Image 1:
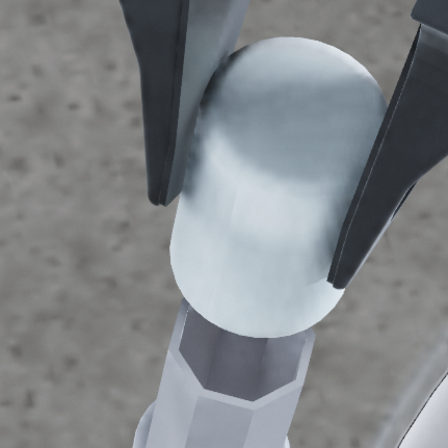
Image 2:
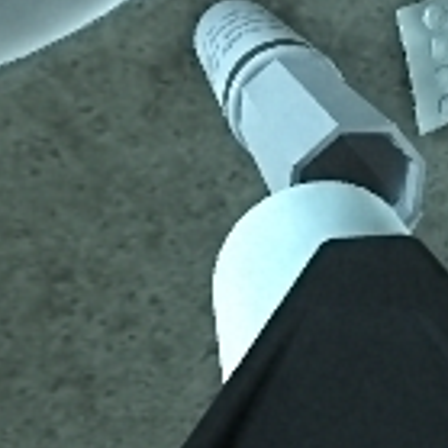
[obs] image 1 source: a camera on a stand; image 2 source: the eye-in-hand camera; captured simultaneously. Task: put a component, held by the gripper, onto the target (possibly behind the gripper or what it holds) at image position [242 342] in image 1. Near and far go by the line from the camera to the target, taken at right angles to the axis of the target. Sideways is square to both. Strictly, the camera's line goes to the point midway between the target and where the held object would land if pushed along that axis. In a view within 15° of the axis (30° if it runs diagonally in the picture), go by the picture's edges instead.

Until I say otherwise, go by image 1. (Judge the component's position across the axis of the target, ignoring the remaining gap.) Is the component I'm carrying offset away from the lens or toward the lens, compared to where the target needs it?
It's offset away from the lens.
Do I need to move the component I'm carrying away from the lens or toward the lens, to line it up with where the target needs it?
I need to move it toward the lens.
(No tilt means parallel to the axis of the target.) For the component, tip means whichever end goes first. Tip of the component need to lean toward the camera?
No
